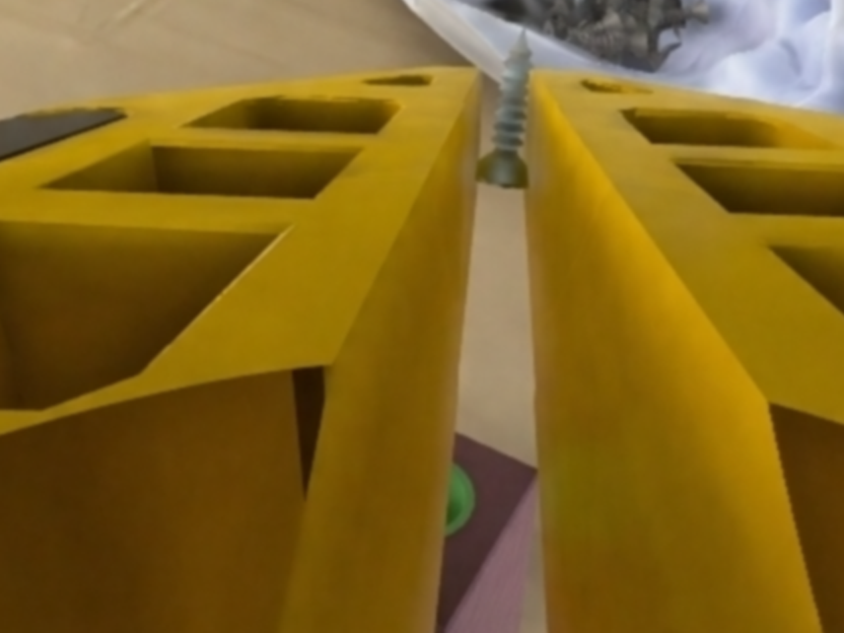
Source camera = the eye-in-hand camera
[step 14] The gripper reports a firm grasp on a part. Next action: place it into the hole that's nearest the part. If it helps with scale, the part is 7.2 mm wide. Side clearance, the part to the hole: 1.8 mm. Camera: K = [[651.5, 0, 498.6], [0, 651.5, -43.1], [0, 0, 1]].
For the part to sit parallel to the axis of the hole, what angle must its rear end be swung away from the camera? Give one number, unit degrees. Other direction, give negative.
0
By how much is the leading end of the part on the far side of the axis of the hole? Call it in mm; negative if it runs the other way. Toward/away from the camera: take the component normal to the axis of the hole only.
-2.6
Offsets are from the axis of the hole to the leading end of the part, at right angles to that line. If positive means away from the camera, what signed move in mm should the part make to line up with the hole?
+2.6 mm
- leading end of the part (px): (500, 184)
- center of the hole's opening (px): (414, 490)
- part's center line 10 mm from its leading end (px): (515, 88)
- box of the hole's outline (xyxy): [361, 454, 465, 532]
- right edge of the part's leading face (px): (535, 189)
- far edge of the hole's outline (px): (420, 455)
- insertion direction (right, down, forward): [-0.15, 0.99, -0.08]
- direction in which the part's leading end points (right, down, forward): [-0.15, 0.99, -0.08]
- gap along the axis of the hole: 32.9 mm
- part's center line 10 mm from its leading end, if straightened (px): (514, 88)
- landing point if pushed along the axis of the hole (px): (453, 517)
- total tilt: 0°
